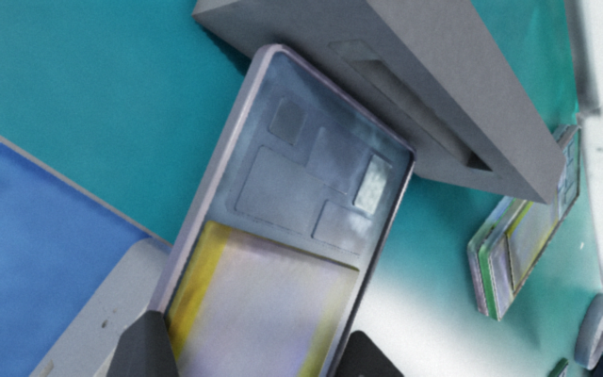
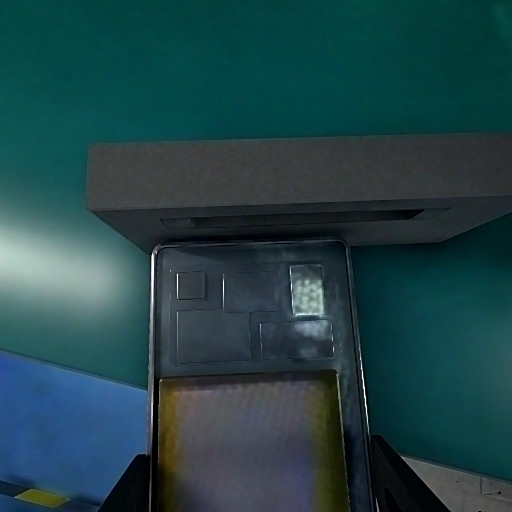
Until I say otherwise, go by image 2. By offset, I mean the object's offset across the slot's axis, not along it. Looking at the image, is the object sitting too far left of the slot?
Yes
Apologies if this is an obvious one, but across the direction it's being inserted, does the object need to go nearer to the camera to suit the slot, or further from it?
nearer
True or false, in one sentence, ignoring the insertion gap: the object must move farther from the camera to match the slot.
False, it must not move farther from the camera.
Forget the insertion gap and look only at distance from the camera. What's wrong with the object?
Too far from the camera.
